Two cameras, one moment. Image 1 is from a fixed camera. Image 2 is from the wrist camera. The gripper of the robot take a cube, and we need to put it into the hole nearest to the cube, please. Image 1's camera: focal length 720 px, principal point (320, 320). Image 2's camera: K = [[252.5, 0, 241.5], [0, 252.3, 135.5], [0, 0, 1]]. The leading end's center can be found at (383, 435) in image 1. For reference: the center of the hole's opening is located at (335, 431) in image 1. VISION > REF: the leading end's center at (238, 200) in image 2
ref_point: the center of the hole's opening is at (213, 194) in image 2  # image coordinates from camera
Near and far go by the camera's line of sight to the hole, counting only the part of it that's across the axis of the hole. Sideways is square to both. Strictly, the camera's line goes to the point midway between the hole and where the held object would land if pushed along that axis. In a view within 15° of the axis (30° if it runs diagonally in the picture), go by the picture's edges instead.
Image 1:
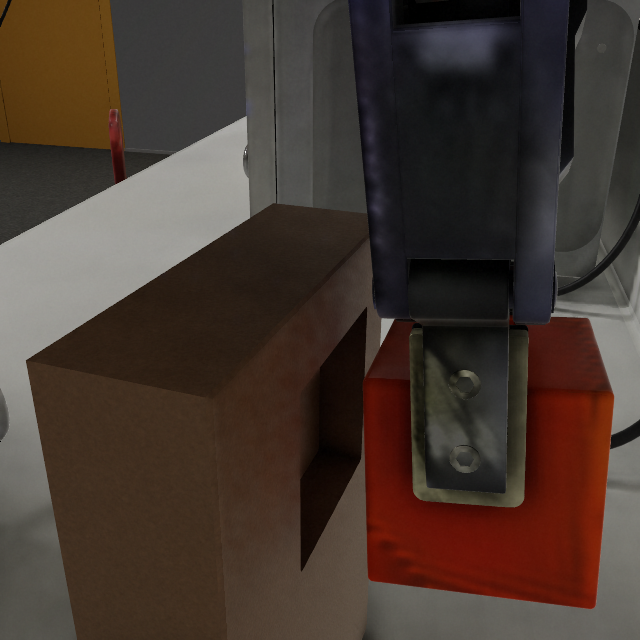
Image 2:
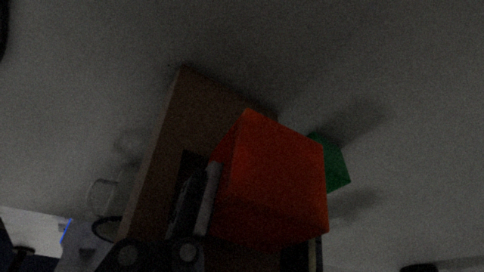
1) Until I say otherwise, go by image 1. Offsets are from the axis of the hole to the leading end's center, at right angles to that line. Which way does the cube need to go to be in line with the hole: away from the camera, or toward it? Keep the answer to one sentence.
It needs to go away from the camera.
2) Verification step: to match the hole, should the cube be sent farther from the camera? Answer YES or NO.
YES
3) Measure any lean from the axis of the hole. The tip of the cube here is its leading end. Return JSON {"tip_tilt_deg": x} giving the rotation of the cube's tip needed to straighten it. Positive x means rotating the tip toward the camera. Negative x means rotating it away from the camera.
{"tip_tilt_deg": -2}
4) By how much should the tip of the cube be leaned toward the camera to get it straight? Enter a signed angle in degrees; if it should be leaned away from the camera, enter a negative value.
-2°
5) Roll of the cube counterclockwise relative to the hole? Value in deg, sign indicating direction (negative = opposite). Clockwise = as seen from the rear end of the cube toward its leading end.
-6
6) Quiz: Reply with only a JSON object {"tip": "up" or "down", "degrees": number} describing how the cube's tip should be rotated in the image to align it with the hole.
{"tip": "up", "degrees": 7}
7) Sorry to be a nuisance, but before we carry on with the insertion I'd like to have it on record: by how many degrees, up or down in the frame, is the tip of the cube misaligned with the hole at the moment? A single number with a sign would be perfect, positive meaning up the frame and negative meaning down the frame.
-7°
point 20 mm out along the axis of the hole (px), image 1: (407, 447)
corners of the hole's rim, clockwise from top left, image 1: (367, 305), (361, 459), (300, 574), (300, 393)
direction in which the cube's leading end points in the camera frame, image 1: [-0.97, -0.04, 0.25]
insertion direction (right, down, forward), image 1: [-0.94, -0.15, 0.31]
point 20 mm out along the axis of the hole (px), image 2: (229, 180)
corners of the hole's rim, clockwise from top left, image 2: (183, 148), (246, 173), (246, 244), (166, 224)
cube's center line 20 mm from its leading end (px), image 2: (254, 188)
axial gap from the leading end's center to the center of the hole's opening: 15.4 mm
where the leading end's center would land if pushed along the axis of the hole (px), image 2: (225, 210)
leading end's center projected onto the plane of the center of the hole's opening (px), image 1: (324, 423)
